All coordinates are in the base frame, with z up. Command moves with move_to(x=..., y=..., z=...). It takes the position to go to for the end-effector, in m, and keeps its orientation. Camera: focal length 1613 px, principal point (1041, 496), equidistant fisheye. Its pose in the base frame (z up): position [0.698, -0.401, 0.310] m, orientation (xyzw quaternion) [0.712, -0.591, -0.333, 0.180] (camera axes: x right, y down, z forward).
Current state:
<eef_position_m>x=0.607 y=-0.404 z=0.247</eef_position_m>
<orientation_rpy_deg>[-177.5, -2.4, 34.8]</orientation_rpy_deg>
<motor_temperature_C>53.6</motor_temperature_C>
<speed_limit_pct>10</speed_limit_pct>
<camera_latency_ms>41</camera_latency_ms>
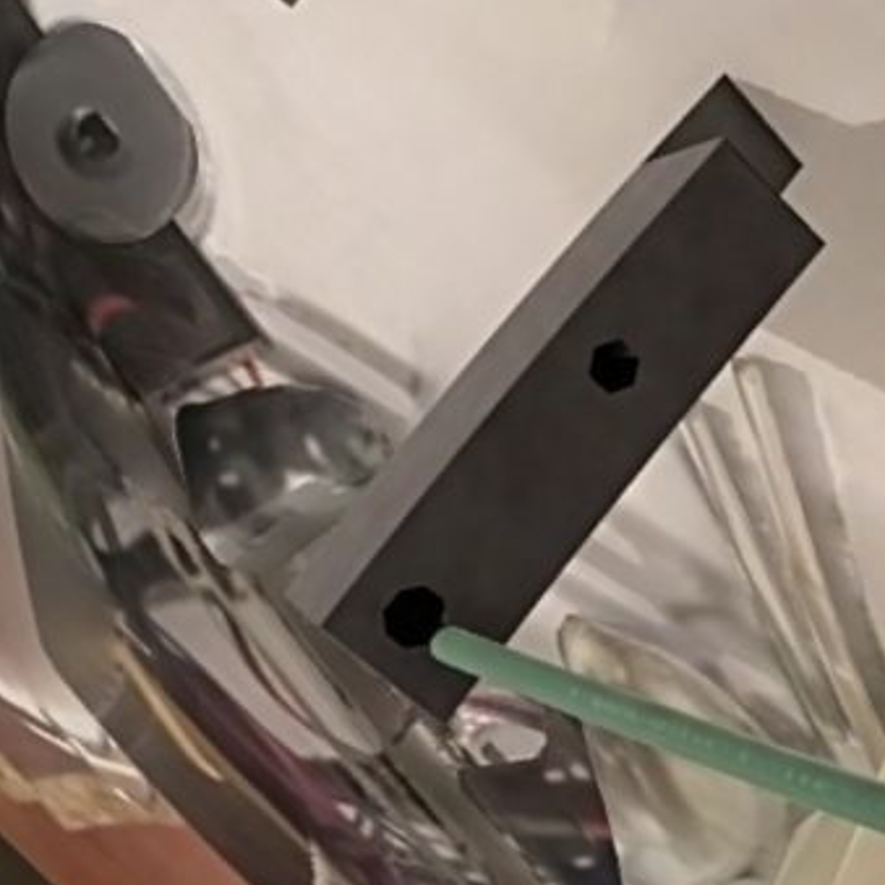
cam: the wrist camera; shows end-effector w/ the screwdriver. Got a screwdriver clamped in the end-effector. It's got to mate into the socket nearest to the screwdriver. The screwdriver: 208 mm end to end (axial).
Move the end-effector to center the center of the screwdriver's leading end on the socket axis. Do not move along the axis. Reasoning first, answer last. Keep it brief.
Now at x=0.607 y=-0.404 z=0.247
Move by x=0.002 y=0.002 z=0.000
x: 0.607 + 0.002 = 0.609
y: -0.404 + 0.002 = -0.402
z: 0.247 + 0.000 = 0.247
Final answer: move_to(x=0.609, y=-0.402, z=0.247)
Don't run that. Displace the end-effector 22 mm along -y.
move_to(x=0.607, y=-0.426, z=0.247)
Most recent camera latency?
41 ms
